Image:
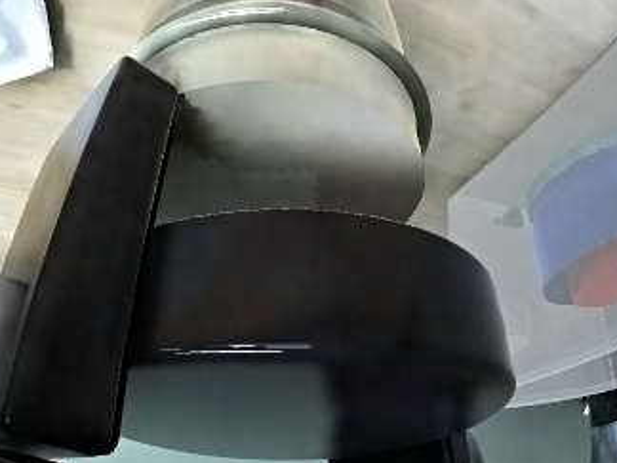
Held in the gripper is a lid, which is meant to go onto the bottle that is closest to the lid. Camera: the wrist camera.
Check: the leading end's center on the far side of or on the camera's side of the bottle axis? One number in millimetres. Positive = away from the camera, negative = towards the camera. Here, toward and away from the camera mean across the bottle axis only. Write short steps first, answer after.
Leading end at (284, 338), bottle at (264, 201)
Gap along the axis ≈ 19.8 mm
Pushed straight on, it lands at (283, 199)
Its miss has a component of 2.3 px towards the camera
Scale that way ≈ 3.93 px/mm
Offset = 2.3 / 3.93 = 0.6 mm
So: -0.6
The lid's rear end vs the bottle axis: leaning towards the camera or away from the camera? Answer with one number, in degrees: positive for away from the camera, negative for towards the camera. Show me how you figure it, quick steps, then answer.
If it were straight, the lid would be seen about 74° from end-on
It's seen about 67° from end-on
Its rear end leans 74 - 67 = 7° towards the camera, so its leading end points away from the camera
So: -7
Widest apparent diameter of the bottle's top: 319 px
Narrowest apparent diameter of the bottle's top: 189 px
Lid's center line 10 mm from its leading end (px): (283, 420)
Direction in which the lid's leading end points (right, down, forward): [0.01, -0.76, 0.65]
